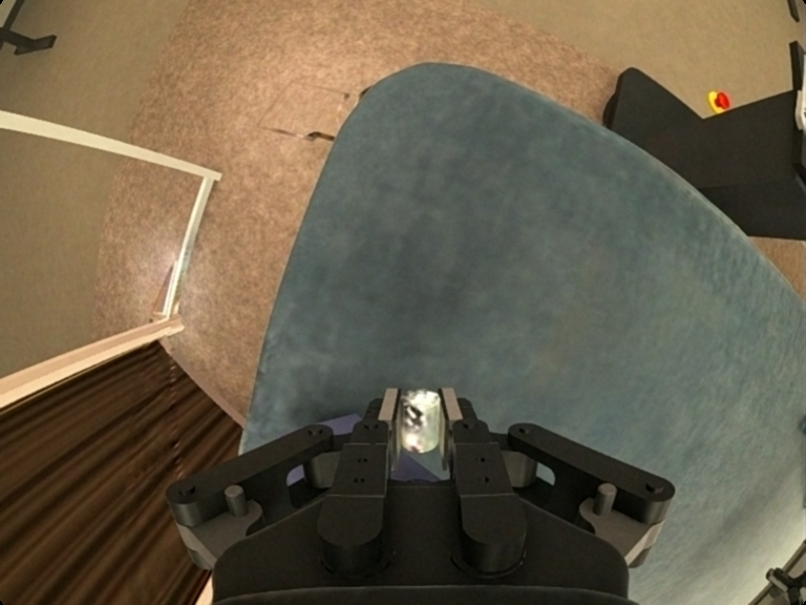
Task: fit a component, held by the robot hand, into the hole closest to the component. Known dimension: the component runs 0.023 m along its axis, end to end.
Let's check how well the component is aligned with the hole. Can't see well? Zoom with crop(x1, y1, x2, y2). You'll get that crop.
crop(320, 330, 510, 520)
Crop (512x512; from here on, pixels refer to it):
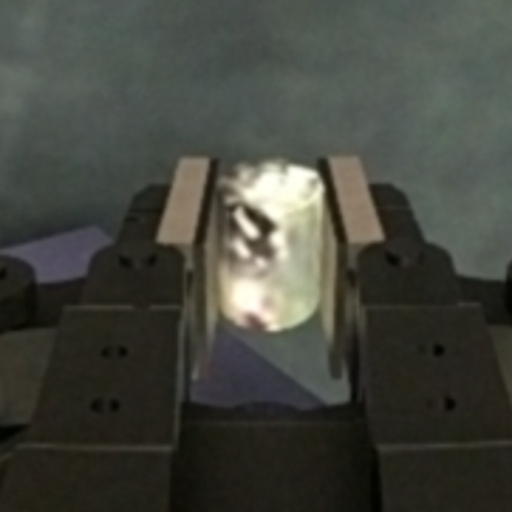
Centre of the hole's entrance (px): [266, 431]
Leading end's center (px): [268, 299]
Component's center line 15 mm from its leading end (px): [269, 226]
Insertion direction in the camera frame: [-0.06, 0.98, 0.19]
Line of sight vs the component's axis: 51.3°
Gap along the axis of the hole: 30.6 mm
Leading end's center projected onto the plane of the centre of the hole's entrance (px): [254, 433]

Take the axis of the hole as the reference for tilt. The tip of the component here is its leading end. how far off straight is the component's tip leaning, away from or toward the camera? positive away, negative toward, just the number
+5.5°

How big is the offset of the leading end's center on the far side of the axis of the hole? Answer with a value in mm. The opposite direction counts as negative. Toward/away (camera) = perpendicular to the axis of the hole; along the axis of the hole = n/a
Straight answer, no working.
-0.9
